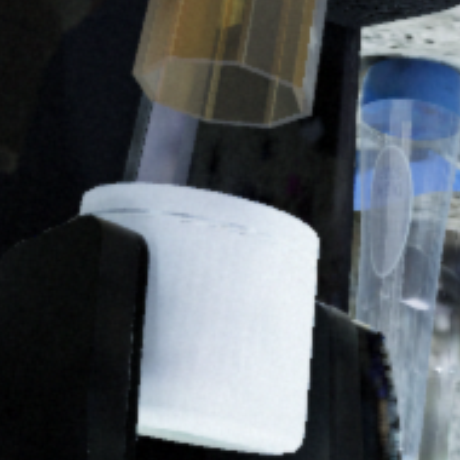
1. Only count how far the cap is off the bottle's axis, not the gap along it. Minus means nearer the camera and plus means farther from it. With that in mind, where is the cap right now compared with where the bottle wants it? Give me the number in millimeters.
-3 mm
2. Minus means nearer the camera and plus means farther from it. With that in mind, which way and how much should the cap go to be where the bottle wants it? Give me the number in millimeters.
+3 mm
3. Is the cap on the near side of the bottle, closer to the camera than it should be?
Yes
